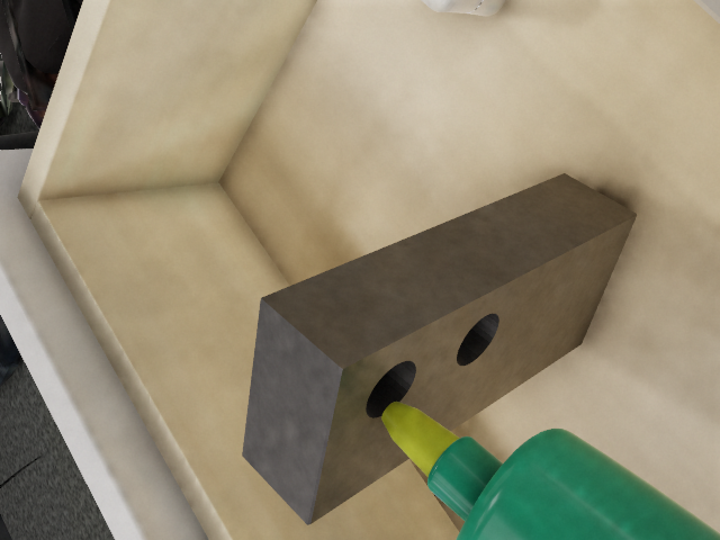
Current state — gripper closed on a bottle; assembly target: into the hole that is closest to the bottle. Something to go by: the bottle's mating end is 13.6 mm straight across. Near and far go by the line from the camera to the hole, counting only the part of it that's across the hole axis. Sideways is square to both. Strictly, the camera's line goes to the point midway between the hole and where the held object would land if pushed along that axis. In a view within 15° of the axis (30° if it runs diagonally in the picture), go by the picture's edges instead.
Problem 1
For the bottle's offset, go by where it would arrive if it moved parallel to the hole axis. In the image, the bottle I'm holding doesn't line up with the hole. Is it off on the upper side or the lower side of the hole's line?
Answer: lower
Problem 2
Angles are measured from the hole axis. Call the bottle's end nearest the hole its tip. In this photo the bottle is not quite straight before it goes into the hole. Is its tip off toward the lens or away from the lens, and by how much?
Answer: Toward the lens, 3°
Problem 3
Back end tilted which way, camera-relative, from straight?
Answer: Away from the camera.
